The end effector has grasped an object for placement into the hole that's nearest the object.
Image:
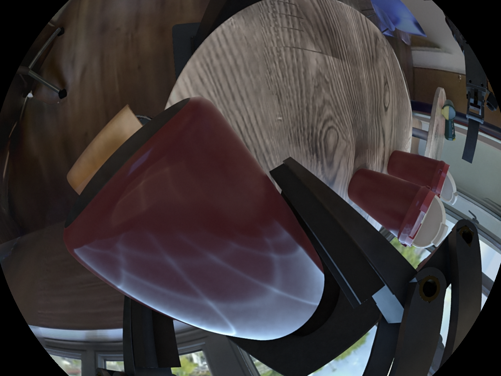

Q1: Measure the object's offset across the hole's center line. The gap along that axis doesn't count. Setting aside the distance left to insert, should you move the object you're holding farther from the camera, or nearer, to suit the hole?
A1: Nearer
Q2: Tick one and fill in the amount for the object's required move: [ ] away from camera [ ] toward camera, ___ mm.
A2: Toward camera, 3.7 mm
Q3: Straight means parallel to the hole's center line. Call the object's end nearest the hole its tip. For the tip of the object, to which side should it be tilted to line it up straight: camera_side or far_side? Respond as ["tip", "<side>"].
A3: ["tip", "camera_side"]
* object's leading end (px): [262, 281]
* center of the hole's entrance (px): [287, 288]
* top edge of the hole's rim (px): [302, 240]
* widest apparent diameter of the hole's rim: 102 px
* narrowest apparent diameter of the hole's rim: 89 px
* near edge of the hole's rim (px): [338, 299]
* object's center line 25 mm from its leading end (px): [247, 270]
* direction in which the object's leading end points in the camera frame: [0.41, 0.66, 0.63]
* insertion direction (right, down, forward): [0.62, 0.56, 0.56]
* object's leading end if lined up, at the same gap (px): [267, 282]
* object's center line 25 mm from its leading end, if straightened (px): [239, 272]
